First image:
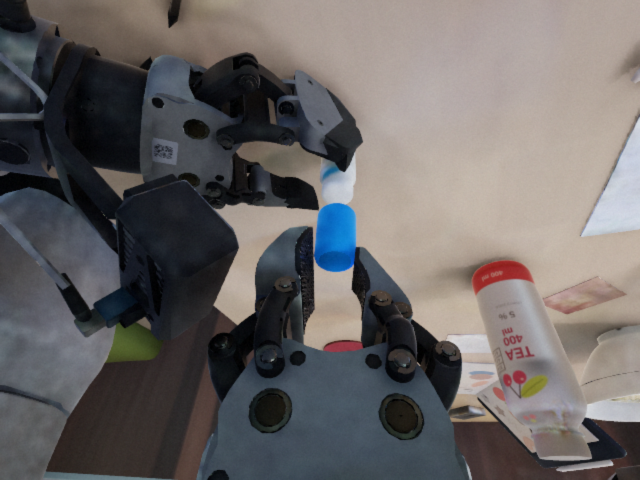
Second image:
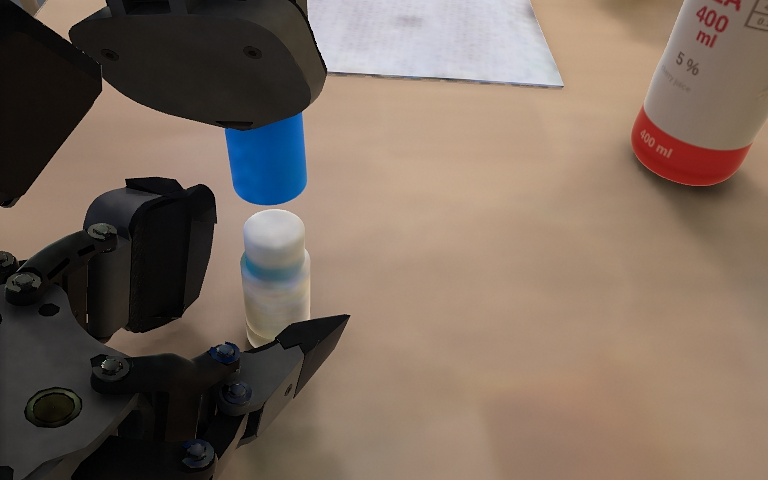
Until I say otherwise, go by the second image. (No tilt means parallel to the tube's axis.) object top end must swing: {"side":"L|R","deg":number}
{"side":"R","deg":3}
